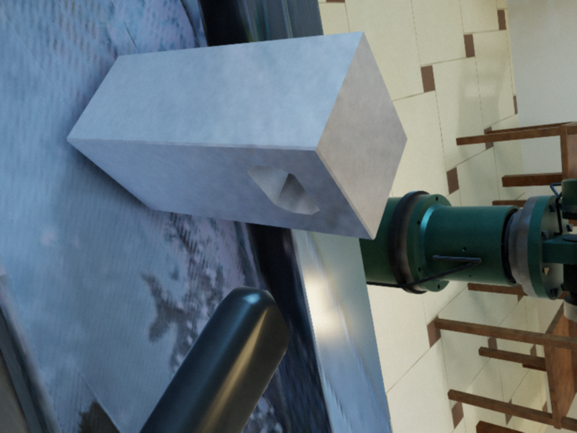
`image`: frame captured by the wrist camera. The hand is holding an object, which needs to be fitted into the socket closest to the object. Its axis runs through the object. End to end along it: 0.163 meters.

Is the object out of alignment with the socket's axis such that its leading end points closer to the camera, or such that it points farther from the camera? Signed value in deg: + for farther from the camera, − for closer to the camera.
14

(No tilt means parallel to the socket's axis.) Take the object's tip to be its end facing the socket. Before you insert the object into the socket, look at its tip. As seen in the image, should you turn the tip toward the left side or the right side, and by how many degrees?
The left side, 9 degrees

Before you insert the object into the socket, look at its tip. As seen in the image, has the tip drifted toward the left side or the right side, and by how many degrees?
The right side, 9 degrees

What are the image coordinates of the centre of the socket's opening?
(284, 191)

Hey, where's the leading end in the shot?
(267, 302)

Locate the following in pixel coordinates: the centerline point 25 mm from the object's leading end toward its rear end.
(200, 415)

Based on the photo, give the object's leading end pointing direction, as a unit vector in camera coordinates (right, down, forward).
[0.44, -0.69, 0.58]

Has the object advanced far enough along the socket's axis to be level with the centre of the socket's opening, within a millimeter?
No

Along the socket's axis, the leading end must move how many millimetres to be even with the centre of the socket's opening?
24 mm

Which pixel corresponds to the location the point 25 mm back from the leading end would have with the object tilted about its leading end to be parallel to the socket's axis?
(217, 428)

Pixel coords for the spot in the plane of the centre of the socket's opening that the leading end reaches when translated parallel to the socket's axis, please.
(307, 200)
